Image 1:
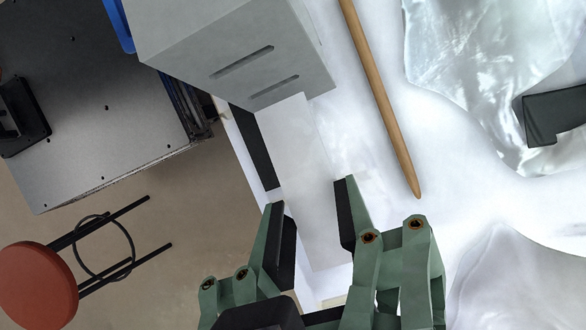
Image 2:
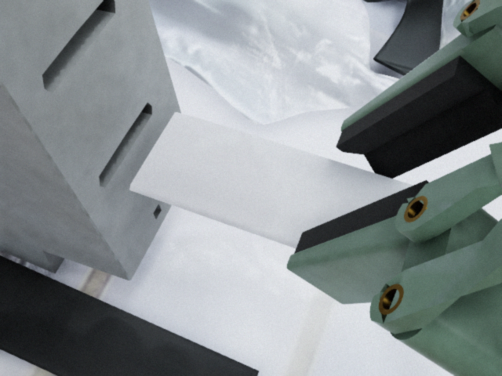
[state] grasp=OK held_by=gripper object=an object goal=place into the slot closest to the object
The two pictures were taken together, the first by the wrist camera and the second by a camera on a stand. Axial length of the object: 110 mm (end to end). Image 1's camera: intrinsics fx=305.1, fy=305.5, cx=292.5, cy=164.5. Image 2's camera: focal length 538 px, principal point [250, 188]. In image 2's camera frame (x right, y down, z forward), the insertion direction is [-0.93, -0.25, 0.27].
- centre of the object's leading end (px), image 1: [278, 102]
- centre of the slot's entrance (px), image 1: [272, 87]
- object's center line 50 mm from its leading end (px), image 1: [305, 175]
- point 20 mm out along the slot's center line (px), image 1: [282, 115]
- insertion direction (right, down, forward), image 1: [-0.33, -0.94, 0.13]
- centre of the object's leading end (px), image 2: [154, 149]
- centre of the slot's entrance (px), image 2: [126, 143]
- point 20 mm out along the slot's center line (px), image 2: [177, 157]
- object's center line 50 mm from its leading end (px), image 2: [290, 194]
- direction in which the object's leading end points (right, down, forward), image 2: [-0.93, -0.31, 0.20]
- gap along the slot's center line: 11 mm
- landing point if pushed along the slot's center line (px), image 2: [126, 141]
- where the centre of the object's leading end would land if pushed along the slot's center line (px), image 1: [272, 87]
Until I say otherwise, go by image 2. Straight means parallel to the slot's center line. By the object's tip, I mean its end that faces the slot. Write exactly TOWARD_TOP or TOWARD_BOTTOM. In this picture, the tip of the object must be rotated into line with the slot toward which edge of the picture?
TOWARD_BOTTOM
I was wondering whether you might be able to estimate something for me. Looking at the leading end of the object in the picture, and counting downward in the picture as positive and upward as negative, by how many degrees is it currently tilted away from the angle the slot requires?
-3°
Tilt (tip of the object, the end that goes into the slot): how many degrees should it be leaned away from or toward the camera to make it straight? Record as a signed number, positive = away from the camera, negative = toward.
4°
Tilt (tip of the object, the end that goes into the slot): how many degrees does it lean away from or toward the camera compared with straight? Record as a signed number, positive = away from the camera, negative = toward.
-4°
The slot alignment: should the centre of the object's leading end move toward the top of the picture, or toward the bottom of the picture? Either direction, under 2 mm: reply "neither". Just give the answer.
neither
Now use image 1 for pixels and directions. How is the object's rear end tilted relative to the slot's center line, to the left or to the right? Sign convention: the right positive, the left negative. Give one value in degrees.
1
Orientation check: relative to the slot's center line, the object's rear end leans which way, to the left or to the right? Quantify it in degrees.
right, 1 degree
